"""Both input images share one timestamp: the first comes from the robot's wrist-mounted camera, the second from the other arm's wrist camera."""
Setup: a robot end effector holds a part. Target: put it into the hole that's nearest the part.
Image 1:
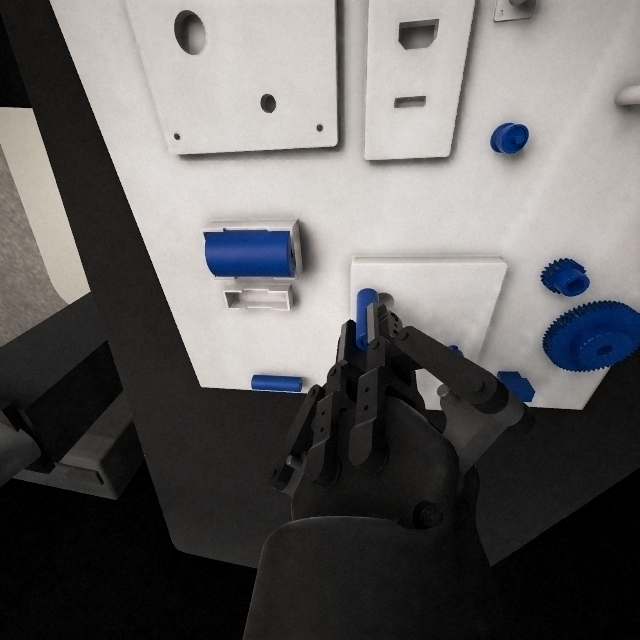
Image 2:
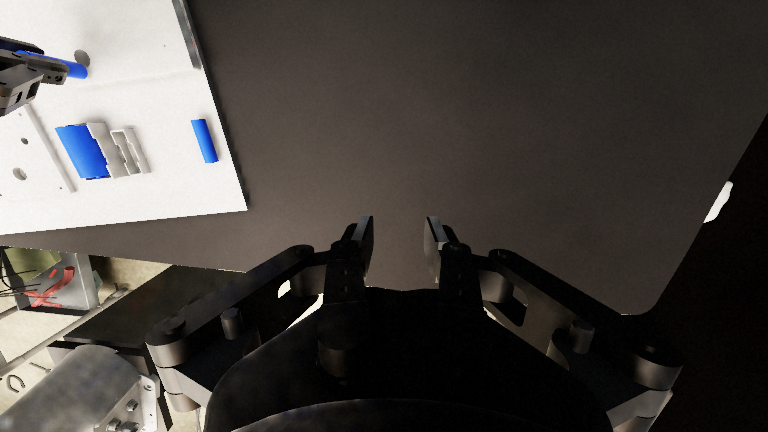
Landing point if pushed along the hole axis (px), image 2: (82,71)
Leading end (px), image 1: (367,296)
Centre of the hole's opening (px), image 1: (383,302)
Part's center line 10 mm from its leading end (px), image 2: (69,69)
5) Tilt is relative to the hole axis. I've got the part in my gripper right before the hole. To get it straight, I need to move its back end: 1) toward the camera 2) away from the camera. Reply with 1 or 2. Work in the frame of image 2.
2
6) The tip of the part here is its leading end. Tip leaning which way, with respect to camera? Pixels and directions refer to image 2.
Away from the camera.
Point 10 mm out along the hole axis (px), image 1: (383,309)
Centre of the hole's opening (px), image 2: (82,58)
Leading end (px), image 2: (79,71)
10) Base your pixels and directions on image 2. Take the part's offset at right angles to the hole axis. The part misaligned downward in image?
Yes
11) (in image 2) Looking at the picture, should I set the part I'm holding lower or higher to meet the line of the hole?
higher
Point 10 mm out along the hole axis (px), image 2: (71,56)
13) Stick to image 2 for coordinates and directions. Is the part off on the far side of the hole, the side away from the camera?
Yes
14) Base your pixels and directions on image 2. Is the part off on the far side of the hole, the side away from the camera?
Yes
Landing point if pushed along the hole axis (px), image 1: (367,295)
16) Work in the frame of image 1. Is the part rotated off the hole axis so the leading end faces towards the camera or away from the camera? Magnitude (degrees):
Towards, 7 deg
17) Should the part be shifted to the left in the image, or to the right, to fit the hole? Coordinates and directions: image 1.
It should be shifted to the right.
